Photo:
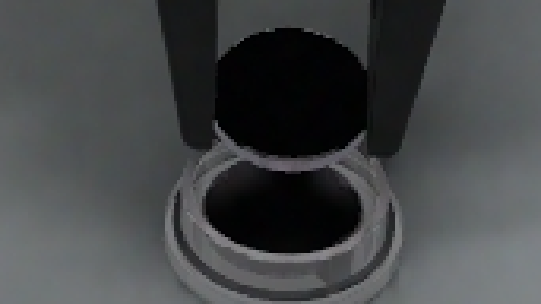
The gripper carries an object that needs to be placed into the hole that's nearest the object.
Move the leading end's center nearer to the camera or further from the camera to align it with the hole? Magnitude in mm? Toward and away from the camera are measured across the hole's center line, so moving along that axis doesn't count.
2.4 mm nearer
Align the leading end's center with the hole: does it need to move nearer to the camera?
yes
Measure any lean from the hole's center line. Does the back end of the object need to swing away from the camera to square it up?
Yes
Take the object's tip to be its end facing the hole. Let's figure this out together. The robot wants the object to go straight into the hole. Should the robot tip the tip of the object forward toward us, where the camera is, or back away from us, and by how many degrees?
Forward toward us, 11.9 degrees.
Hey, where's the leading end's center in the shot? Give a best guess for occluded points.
[289, 107]
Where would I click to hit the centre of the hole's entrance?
[285, 188]
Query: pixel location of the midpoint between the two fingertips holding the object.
[289, 136]
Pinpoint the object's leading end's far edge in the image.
[293, 41]
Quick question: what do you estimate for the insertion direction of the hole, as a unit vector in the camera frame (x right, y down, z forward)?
[0.01, 0.74, 0.67]
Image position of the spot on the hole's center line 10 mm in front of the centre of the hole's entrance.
[288, 128]
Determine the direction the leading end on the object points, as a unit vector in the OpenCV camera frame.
[0.02, 0.59, 0.81]
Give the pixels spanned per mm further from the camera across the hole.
5.6
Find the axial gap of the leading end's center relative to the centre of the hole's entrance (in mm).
11.2
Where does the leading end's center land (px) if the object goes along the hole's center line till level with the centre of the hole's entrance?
[286, 174]
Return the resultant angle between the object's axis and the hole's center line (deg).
11.9
